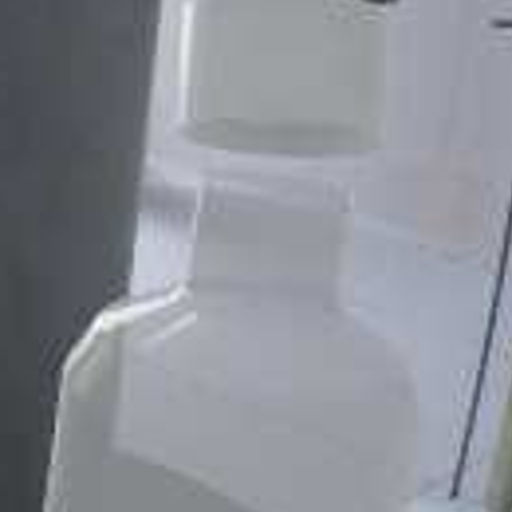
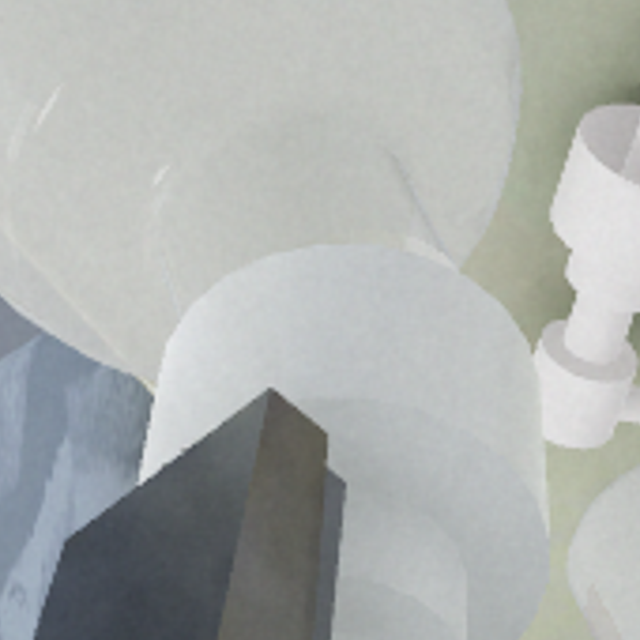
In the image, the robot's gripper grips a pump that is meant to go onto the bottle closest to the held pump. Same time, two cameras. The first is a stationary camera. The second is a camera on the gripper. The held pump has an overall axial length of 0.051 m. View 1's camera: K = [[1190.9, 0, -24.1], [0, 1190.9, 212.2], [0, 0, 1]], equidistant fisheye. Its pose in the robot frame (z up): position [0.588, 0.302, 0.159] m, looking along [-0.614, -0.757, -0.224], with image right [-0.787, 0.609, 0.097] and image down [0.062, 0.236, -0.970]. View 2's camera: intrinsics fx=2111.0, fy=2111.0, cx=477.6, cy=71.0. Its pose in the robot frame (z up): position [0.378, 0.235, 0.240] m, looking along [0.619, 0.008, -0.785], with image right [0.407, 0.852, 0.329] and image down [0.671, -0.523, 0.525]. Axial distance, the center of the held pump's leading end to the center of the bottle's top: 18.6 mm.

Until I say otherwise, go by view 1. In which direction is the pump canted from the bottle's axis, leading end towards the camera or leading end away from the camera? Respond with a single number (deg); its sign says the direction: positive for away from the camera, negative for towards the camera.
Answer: -19
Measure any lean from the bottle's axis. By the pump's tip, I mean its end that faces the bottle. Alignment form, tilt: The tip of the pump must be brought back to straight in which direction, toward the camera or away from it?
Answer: The tip must be brought back 19° away from the camera.
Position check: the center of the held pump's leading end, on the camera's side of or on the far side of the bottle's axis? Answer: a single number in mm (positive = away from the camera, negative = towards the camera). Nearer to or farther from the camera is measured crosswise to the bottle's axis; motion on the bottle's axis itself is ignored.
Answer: 0.6
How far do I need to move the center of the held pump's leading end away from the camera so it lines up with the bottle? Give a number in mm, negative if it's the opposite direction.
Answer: -0.6
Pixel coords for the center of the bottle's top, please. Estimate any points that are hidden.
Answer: (261, 295)
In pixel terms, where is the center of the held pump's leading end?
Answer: (282, 142)
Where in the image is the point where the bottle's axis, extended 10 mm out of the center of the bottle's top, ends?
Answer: (274, 214)
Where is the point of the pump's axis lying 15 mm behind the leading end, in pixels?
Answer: (283, 21)
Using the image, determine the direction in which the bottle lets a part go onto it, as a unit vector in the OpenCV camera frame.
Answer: [-0.10, 0.97, 0.22]
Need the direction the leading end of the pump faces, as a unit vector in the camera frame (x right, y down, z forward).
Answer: [-0.06, 0.99, -0.13]
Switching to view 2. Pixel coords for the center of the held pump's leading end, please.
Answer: (350, 396)
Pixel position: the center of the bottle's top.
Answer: (286, 228)
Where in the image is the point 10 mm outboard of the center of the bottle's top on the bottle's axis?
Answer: (324, 312)
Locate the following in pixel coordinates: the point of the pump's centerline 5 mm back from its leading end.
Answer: (345, 447)
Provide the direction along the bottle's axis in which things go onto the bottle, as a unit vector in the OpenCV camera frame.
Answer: [-0.33, -0.52, 0.78]
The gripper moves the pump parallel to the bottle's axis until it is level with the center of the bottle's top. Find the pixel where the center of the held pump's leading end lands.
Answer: (277, 229)
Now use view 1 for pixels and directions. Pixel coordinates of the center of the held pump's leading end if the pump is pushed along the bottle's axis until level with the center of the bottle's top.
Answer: (259, 293)
